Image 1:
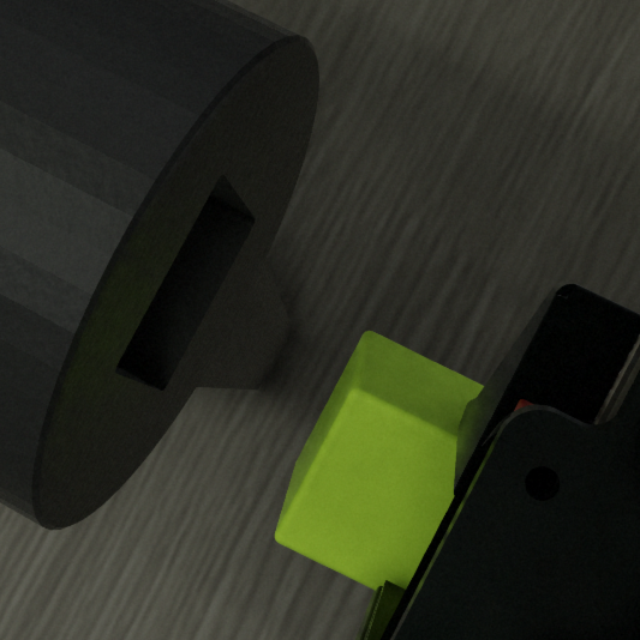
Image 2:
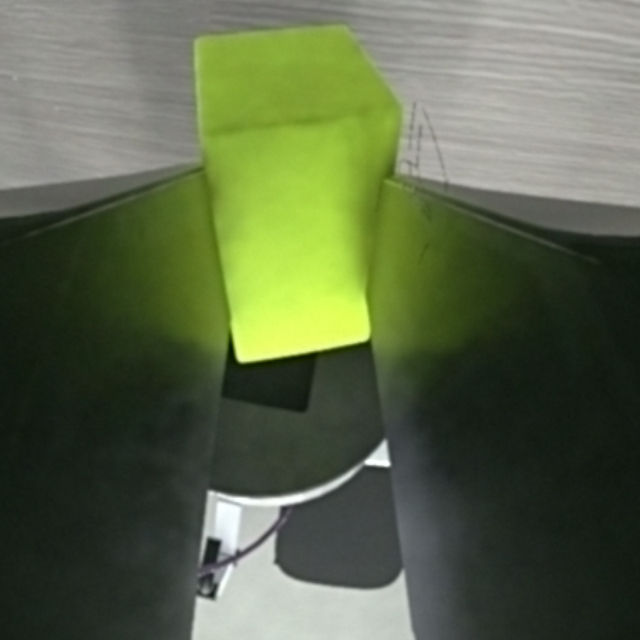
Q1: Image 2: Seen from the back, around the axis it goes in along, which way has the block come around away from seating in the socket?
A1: Counterclockwise
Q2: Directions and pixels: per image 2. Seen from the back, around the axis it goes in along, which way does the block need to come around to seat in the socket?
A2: Clockwise
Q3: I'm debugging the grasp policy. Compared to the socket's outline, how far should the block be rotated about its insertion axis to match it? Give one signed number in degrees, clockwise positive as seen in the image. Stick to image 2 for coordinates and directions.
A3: 22°
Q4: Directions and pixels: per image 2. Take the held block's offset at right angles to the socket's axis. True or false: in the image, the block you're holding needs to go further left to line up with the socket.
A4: True
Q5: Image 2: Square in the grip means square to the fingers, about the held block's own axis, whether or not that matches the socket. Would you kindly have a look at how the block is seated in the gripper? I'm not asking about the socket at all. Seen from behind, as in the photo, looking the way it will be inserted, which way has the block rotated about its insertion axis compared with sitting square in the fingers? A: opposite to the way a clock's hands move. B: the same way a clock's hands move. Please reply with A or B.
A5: A
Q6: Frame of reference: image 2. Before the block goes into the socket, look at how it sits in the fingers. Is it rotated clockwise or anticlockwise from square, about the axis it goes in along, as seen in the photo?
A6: It's rotated anticlockwise from square.
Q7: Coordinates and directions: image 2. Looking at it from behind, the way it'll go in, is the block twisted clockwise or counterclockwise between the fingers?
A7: counterclockwise
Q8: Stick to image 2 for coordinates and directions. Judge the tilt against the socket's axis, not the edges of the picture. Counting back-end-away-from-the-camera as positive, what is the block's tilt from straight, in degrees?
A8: 11 degrees
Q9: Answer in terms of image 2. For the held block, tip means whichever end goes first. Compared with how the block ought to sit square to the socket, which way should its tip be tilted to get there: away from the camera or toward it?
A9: Away from the camera
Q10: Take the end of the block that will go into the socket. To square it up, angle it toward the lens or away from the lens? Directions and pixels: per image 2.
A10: Away from the lens
